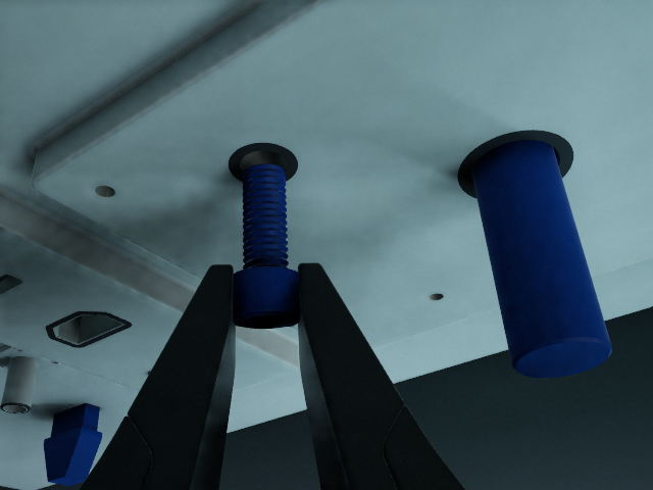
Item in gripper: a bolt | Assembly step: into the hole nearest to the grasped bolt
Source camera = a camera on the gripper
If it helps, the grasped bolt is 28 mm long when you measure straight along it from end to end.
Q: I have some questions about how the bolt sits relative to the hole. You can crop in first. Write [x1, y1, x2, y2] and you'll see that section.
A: [130, 60, 380, 310]
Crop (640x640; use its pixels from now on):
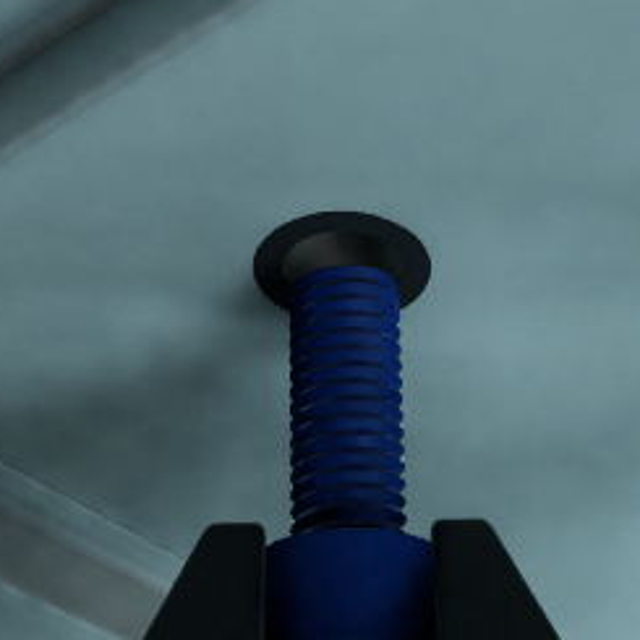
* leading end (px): [344, 290]
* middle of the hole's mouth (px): [342, 270]
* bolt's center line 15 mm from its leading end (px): [347, 482]
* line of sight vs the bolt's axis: 64.0 degrees
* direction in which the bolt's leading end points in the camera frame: [-0.05, -0.94, 0.34]
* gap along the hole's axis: 2 mm
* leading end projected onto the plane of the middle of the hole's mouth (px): [344, 271]
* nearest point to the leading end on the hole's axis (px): [342, 288]
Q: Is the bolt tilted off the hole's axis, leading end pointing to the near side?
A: yes
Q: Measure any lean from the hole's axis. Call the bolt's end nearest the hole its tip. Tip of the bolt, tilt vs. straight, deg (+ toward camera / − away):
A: 12.4°
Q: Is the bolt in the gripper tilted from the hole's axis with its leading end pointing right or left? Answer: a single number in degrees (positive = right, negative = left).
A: -0.6
